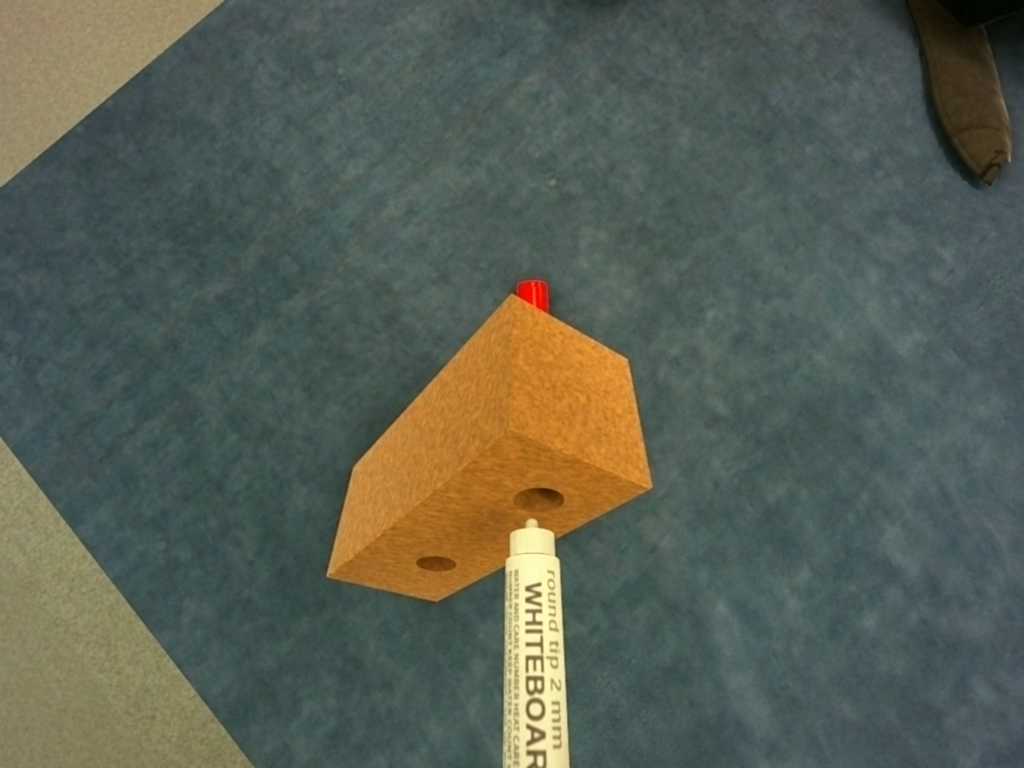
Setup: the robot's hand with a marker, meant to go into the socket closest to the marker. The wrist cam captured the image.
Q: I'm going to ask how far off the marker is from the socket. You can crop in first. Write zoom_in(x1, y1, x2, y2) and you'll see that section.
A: zoom_in(350, 448, 670, 768)
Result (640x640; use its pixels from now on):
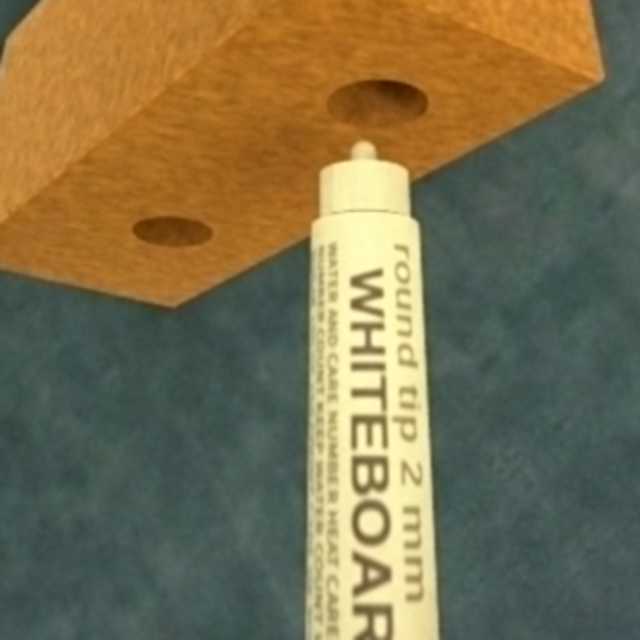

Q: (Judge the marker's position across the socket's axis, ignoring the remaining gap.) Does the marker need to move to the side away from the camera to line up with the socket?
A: Yes

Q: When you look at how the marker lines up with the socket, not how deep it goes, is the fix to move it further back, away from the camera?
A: Yes

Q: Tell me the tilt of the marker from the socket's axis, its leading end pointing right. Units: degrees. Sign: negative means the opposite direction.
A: 0

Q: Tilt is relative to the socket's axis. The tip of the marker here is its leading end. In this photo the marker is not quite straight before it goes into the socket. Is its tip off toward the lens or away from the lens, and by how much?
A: Toward the lens, 7°

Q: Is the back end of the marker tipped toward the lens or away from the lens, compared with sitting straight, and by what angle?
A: Away from the lens, 7°

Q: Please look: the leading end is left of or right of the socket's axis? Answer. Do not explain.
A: left

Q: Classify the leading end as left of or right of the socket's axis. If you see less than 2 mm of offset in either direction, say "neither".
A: left
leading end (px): x=363, y=141
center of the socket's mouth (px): x=377, y=104
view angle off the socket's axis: 62°
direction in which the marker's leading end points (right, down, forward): [0.00, -0.83, 0.56]
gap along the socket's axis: 9.9 mm
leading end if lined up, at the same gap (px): x=379, y=159
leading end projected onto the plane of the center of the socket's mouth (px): x=362, y=85
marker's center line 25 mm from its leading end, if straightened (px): x=366, y=307
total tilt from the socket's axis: 7°
